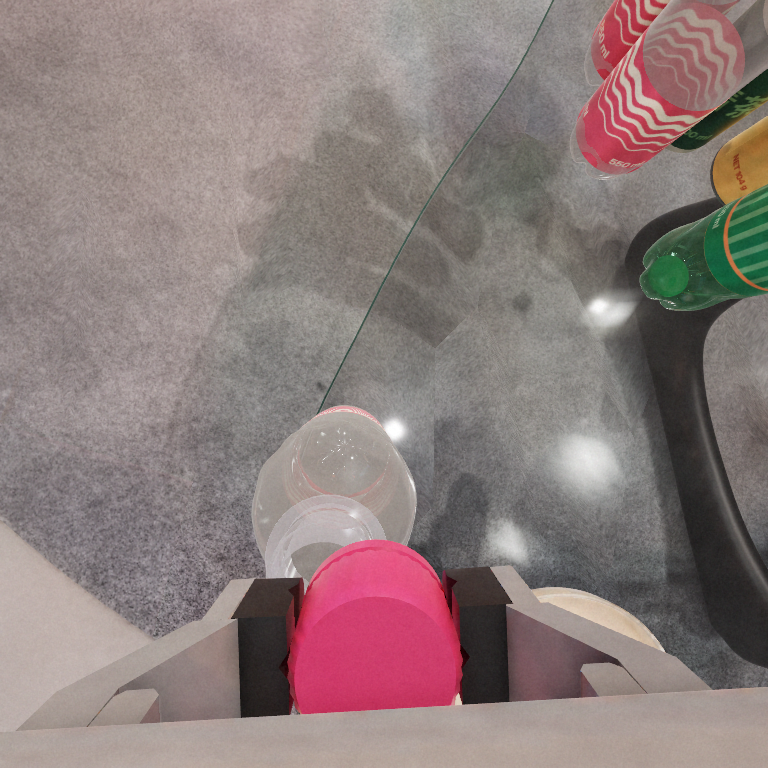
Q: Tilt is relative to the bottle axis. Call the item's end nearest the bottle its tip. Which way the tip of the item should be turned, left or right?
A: It should be turned to the left.
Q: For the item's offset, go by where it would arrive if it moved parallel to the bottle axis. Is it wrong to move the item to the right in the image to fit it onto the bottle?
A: Yes
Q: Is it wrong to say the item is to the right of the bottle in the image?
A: No
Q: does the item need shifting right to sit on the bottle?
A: no
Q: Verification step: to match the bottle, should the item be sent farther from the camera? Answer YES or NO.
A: NO
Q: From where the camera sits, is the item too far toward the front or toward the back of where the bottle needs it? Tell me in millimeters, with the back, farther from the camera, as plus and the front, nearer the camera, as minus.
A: +2.3 mm
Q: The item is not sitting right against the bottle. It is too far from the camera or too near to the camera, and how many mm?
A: Too far from the camera, by 2.3 mm.
